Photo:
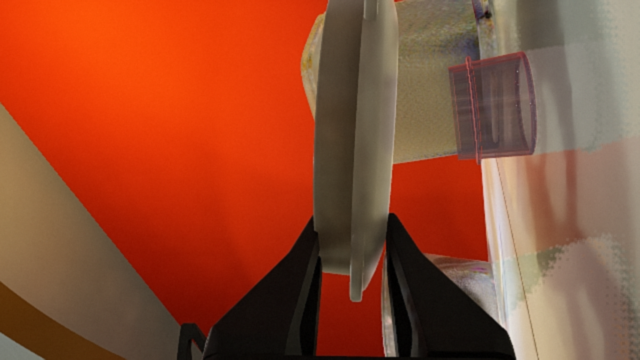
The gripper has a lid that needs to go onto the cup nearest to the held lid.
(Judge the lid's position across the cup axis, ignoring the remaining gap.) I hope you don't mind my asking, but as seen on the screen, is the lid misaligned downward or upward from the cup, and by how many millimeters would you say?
Downward, 5.6 mm

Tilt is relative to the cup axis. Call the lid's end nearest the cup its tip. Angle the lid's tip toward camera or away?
toward

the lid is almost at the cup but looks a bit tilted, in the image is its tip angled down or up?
its tip is angled down.

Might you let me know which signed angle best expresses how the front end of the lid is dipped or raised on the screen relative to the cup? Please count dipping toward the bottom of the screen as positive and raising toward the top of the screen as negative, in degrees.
+10°
